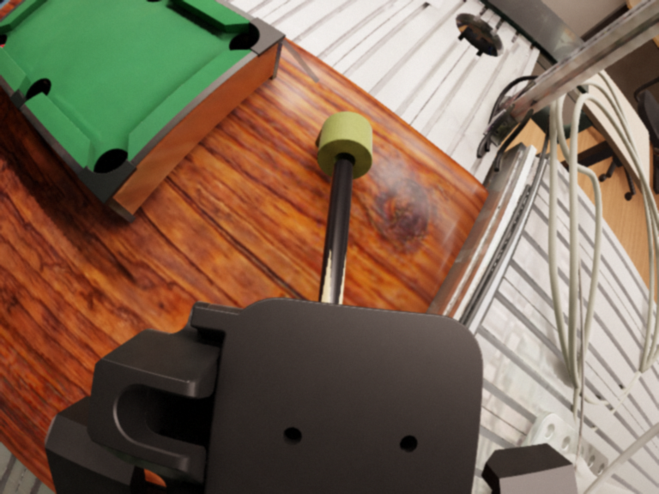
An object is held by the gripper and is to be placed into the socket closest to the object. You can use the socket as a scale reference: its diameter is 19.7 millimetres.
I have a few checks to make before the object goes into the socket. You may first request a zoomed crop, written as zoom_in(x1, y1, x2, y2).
zoom_in(290, 120, 390, 220)
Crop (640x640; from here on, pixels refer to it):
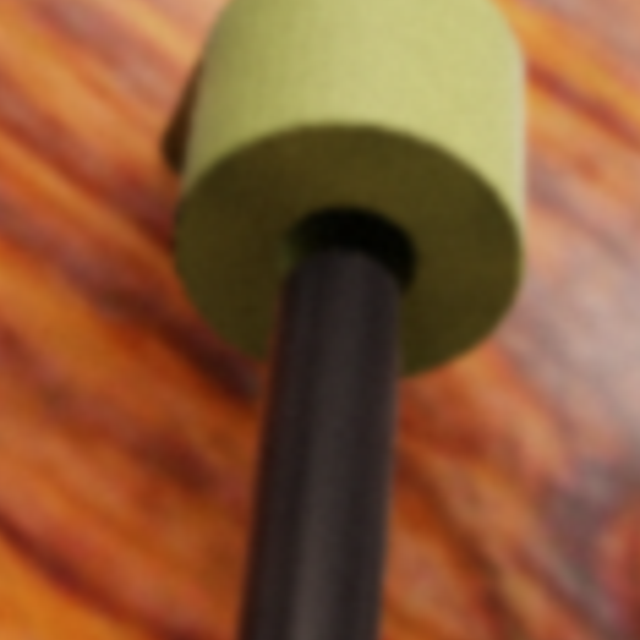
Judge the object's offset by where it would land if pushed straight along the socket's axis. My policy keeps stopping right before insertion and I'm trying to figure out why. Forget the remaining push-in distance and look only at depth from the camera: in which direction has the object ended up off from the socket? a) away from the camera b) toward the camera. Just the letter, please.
b
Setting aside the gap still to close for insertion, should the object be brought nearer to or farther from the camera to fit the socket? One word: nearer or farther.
farther
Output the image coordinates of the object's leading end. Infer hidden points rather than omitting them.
[340, 286]
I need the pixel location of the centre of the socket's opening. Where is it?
[347, 260]
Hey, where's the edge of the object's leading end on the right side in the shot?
[395, 291]
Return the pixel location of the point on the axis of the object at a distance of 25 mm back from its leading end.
[329, 411]
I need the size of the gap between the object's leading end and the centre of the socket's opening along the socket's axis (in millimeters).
8.9
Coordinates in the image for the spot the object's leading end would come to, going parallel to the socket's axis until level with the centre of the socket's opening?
[344, 244]
